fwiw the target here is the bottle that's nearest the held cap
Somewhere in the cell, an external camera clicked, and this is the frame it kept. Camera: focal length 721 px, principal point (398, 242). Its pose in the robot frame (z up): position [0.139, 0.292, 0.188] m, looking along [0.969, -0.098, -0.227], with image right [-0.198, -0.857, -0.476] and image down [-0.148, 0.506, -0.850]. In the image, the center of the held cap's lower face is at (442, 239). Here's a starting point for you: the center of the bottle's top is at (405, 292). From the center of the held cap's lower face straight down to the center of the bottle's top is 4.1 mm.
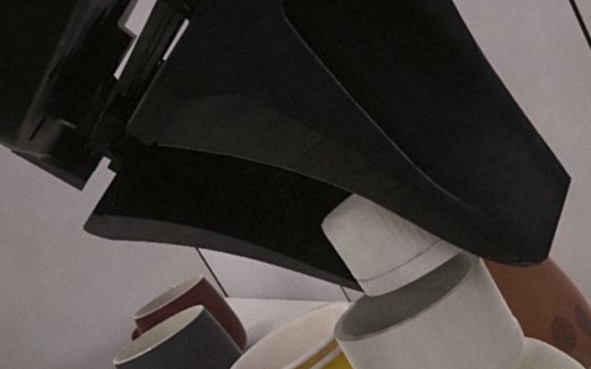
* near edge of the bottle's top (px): (415, 318)
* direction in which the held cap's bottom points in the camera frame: [0.57, 0.81, 0.16]
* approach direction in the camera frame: [0.48, 0.85, 0.23]
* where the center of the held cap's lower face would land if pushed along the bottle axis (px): (451, 256)
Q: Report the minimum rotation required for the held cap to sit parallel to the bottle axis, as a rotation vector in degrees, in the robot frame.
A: [5, -4, 0]
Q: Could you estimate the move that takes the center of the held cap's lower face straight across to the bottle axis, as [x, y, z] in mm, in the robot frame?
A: [-5.7, 12.6, 0.0]
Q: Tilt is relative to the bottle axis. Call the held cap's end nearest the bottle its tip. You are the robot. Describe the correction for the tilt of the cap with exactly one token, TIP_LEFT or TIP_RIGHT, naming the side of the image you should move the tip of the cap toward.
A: TIP_LEFT
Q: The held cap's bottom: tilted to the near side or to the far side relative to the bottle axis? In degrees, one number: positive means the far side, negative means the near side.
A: -4
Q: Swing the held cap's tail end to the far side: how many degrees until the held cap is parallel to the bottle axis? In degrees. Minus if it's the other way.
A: -4
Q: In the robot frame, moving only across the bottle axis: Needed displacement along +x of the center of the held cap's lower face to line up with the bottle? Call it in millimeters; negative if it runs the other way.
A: -5.7
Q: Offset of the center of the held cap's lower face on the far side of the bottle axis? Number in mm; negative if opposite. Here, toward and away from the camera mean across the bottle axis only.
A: 7.2
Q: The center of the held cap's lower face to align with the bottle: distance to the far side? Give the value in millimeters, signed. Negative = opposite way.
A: -7.2
